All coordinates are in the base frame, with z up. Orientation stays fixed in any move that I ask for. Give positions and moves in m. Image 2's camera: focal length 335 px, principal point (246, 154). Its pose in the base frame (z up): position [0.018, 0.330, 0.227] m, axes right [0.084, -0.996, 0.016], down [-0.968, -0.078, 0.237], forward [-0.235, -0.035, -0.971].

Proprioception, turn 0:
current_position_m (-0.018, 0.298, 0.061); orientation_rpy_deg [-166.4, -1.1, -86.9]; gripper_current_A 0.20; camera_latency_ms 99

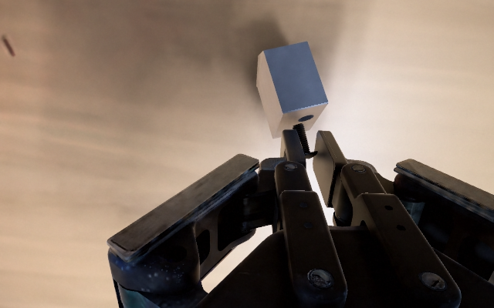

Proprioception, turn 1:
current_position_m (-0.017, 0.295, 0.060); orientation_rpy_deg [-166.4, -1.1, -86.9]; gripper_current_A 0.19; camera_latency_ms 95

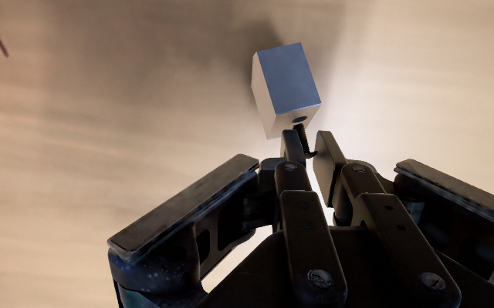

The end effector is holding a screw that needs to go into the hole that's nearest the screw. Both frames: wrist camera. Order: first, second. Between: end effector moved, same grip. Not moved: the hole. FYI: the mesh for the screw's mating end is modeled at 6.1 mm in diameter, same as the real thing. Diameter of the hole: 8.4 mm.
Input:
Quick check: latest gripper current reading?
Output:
0.19 A
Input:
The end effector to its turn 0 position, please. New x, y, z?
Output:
(-0.018, 0.298, 0.061)
